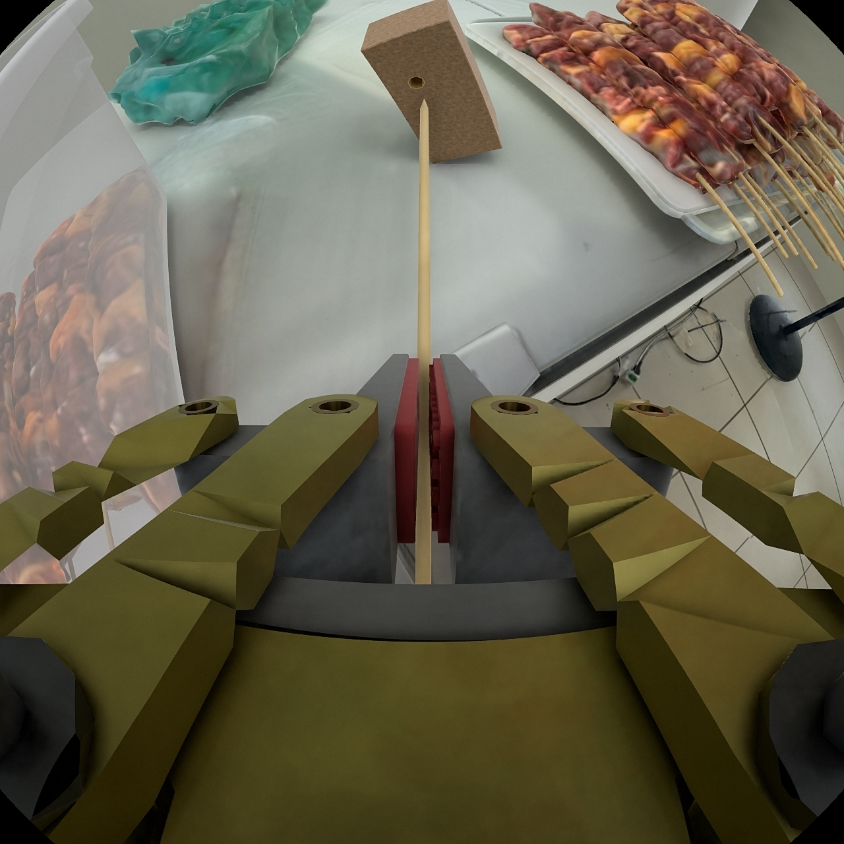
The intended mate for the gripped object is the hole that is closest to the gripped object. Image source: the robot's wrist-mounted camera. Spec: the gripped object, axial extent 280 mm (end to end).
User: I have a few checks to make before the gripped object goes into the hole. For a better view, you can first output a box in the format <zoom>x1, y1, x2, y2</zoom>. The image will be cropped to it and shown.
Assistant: <zoom>370, 40, 470, 140</zoom>
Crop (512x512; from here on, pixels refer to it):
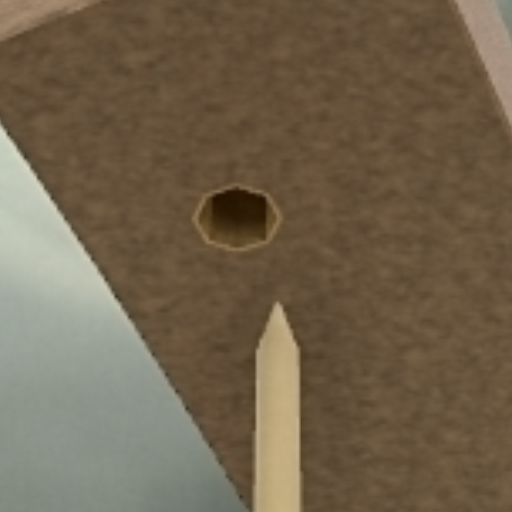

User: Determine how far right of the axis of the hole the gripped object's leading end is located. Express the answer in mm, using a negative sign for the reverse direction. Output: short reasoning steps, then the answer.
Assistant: Leading end at [277, 304], hole at [237, 218]
Gap along the axis ≈ 5.7 mm
Pushed straight in, it lands at [277, 280]
Its miss has a component of 42.7 px right
Scale that way ≈ 9.04 px/mm
Offset = 42.7 / 9.04 = 4.7 mm
=> 4.7

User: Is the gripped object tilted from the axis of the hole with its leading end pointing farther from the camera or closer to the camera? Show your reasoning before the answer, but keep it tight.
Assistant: If it were straight, the gripped object would be seen about 33° from end-on
It's seen about 27° from end-on
Its tail end leans 33 - 27 = 6° closer to the camera, so its leading end points farther from the camera
=> farther

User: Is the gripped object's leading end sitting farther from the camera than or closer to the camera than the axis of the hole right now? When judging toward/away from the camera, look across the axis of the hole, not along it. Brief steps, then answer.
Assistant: Leading end at [277, 304], hole at [237, 218]
Gap along the axis ≈ 5.7 mm
Pushed straight in, it lands at [277, 280]
Its miss has a component of 60.8 px farther from the camera
Scale that way ≈ 6.87 px/mm
Offset = 60.8 / 6.87 = 8.9 mm
=> farther
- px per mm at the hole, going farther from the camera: 7.0
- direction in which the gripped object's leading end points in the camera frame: [0.00, -0.97, 0.26]
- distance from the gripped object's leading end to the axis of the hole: 10.0 mm
